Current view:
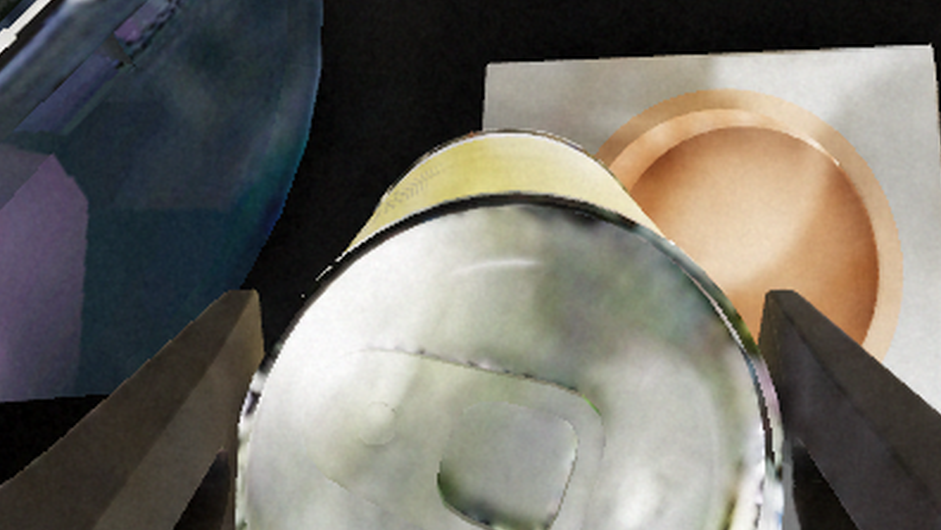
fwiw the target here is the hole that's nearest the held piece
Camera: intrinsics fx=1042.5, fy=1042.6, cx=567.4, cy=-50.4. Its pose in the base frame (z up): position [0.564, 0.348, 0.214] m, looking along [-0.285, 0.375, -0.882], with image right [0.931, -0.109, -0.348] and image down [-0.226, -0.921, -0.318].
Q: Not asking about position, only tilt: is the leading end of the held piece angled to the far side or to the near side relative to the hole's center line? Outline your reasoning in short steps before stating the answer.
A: Leading end at (507, 277)
50 mm back along its center line: (510, 360)
If it were straight, that would be at (361, 262)
The difference has a component of 143.2 px to the near side
At about 6.65 px/mm, that's 143.2 / 6.65 = 21.5 mm
Its tail end leans asin(21.5 / 50) = 25° that way, so its leading end points to the far side
Answer: Far side

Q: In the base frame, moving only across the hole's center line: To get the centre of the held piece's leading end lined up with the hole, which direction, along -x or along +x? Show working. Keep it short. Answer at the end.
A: Move toward the bottom of the picture ≈ -8.8 mm, along [-0.27, -0.96, 0.00]
Move to the far side ≈ -33.7 mm, along [-0.96, 0.27, 0.00]
x: -8.8 × -0.27 + -33.7 × -0.96 = 34.7 mm
Answer: +x

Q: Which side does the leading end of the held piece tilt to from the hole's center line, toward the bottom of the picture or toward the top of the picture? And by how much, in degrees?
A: 10° up

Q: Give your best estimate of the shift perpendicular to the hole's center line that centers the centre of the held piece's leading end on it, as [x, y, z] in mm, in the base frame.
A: [34.8, -0.7, 0.0]

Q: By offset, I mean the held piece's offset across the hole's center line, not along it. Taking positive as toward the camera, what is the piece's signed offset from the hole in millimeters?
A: -33.7 mm

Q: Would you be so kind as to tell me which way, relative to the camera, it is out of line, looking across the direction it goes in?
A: Away from the camera

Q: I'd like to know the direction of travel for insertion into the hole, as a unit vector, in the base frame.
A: [0.00, 0.00, -1.00]

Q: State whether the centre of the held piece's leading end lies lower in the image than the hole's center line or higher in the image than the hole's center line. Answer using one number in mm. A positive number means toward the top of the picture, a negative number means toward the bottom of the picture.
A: -8.8
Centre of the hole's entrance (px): (721, 260)
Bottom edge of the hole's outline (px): (704, 424)
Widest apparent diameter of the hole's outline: 319 px
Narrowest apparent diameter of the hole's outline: 299 px
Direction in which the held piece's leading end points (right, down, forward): [-0.06, 0.10, 0.99]
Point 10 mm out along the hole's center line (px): (708, 257)
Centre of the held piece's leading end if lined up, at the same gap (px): (695, 253)
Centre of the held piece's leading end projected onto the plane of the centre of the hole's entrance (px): (547, 281)
